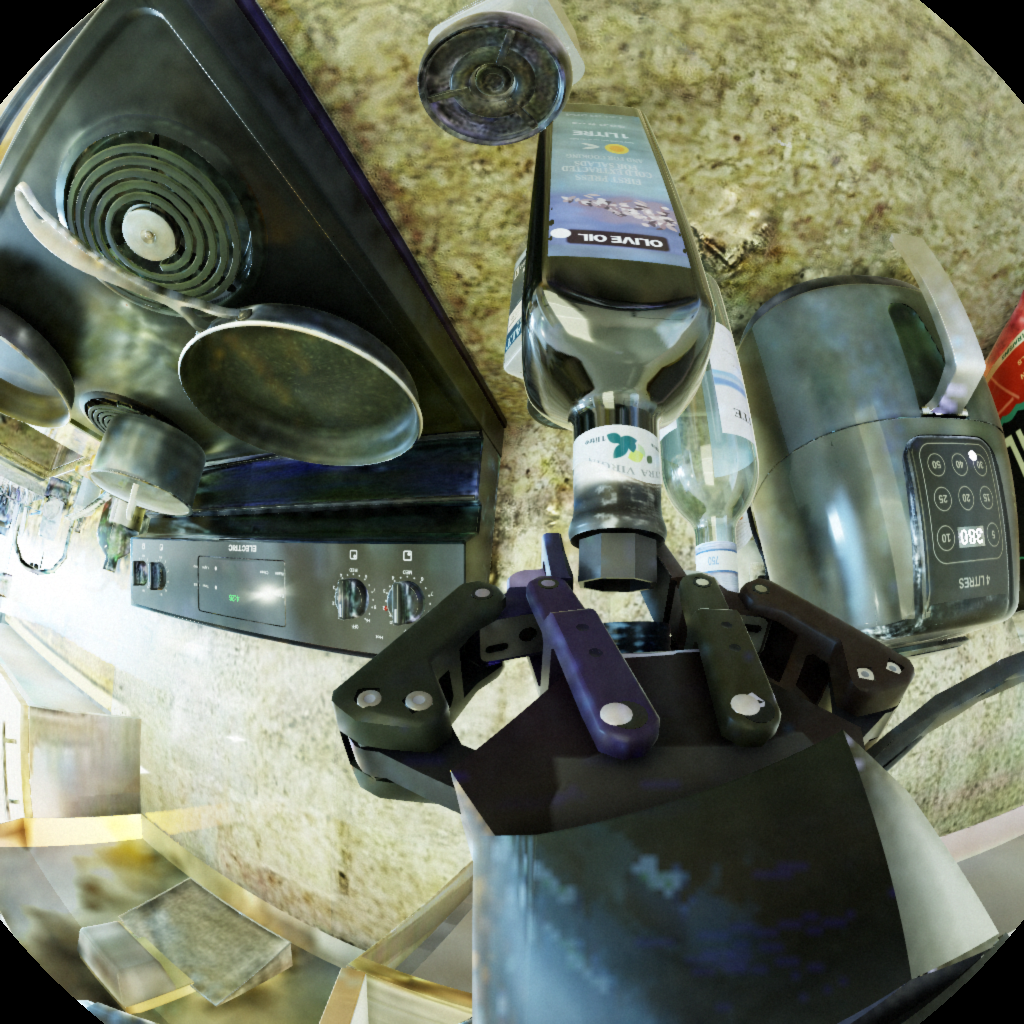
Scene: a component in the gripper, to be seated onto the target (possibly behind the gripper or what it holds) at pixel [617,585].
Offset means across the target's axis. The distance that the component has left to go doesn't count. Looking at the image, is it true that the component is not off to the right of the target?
No
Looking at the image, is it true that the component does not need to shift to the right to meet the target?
Yes
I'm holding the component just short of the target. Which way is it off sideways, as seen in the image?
Right.
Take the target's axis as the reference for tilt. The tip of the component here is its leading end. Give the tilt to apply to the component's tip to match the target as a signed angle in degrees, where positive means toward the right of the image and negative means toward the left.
+3°
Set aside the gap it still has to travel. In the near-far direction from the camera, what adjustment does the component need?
Move it farther from the camera.
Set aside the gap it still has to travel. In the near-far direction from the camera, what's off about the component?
It's too near the camera.
